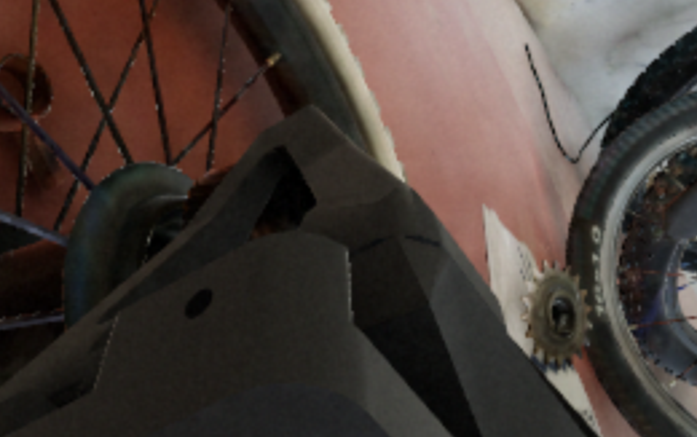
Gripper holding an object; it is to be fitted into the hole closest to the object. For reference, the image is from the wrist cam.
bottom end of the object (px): [216, 223]
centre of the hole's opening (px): [200, 282]
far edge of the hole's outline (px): [243, 266]
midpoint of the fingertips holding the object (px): [320, 161]
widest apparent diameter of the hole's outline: 166 px
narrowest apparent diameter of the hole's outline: 99 px
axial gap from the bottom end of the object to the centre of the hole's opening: 3.8 mm
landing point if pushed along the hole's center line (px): [203, 227]
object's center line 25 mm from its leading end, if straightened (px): [308, 193]
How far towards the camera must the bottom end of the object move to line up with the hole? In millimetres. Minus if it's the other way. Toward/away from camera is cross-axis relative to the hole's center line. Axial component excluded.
5.2
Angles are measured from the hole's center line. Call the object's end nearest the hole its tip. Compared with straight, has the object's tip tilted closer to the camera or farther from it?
Farther from the camera.
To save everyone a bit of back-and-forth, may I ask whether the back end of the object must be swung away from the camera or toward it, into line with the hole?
Away
